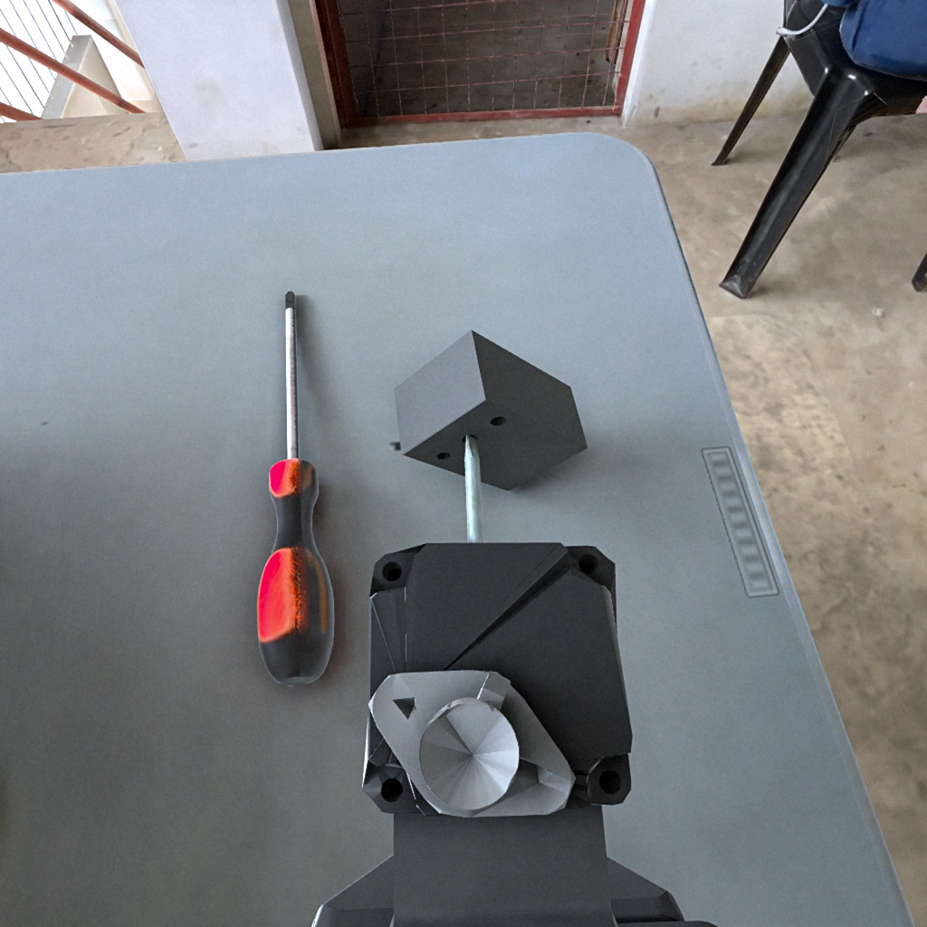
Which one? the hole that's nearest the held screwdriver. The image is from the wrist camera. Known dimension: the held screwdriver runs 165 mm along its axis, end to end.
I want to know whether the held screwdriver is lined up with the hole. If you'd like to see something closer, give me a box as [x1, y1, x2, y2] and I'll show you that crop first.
[420, 390, 530, 500]
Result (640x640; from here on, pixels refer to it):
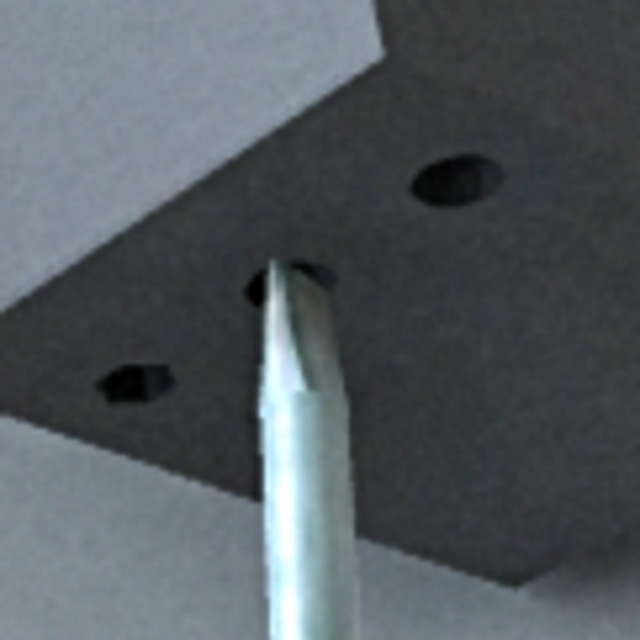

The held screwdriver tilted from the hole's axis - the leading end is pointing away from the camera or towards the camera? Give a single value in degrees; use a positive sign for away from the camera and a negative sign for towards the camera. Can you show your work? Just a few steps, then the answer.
If it were straight, the held screwdriver would be seen about 60° from end-on
It's seen about 49° from end-on
Its rear end leans 60 - 49 = 11° towards the camera, so its leading end points away from the camera
Answer: 11

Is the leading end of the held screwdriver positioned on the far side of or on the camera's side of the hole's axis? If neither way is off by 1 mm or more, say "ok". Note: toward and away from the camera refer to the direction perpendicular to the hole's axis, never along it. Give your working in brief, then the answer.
Leading end at (298, 278), hole at (291, 286)
Gap along the axis ≈ 2.2 mm
Pushed straight in, it lands at (293, 251)
Its miss has a component of 34.5 px towards the camera
Scale that way ≈ 7.16 px/mm
Offset = 34.5 / 7.16 = 4.8 mm
Answer: camera's side

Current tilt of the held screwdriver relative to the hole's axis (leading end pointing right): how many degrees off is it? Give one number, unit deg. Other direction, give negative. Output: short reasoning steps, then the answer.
Leading end at (298, 278)
20 mm back along its center line: (308, 505)
If it were straight, that would be at (344, 529)
The difference has a component of 31.2 px left
At about 14.88 px/mm, that's 31.2 / 14.88 = 2.1 mm
Its rear end leans asin(2.1 / 20) = 6° that way, so its leading end points right
Answer: 6

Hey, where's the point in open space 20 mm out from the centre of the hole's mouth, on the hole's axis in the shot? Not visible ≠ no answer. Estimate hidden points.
(336, 533)

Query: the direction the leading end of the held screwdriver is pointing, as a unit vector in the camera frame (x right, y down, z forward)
[-0.03, -0.78, 0.62]

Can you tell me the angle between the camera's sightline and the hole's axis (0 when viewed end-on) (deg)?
60°

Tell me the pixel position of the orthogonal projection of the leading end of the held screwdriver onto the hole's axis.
(296, 313)
